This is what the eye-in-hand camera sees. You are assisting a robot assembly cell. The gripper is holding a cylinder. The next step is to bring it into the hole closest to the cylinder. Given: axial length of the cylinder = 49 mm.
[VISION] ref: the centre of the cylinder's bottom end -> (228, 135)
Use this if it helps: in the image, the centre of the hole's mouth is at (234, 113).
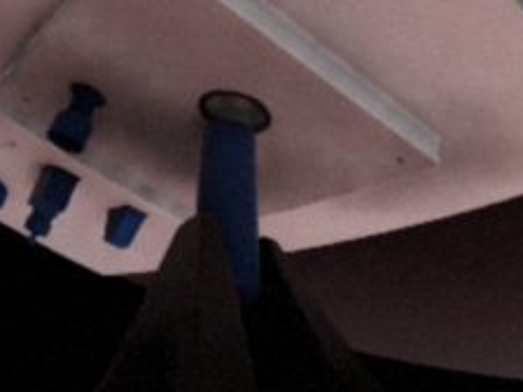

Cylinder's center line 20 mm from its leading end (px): (227, 194)
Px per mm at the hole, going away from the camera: 1.8
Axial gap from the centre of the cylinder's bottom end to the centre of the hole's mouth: 5.4 mm
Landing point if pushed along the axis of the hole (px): (232, 120)

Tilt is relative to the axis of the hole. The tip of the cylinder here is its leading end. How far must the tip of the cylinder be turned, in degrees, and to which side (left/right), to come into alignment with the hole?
12.1 degrees, right

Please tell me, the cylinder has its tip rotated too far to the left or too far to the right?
Too far to the left.

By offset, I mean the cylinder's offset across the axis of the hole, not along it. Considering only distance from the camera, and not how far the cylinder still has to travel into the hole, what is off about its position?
It is too far from the camera

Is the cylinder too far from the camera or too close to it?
Too far from the camera, by 4.4 mm.

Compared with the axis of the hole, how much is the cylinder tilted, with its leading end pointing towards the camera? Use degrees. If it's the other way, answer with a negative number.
-9.5

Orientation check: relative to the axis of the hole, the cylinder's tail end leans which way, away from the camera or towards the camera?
Towards
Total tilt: 15.3°
